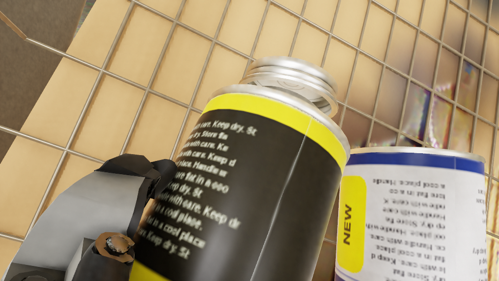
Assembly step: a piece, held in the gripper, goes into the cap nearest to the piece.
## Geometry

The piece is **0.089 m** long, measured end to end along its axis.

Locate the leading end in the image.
(283, 114)
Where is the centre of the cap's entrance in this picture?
(285, 102)
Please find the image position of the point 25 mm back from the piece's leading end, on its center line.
(264, 158)
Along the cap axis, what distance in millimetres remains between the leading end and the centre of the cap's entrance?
5.9 mm
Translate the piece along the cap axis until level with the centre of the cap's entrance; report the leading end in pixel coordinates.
(286, 102)
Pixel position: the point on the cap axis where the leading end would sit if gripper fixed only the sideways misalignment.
(282, 113)
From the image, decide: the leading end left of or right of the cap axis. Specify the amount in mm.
0.3 mm right
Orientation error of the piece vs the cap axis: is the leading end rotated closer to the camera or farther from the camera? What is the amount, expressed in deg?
11° farther
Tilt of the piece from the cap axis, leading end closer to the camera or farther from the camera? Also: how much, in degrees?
11° farther
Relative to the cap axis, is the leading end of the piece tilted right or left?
right
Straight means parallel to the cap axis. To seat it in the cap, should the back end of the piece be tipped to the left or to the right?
right
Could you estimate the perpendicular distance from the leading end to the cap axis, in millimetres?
0.5
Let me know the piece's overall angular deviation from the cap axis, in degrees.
13
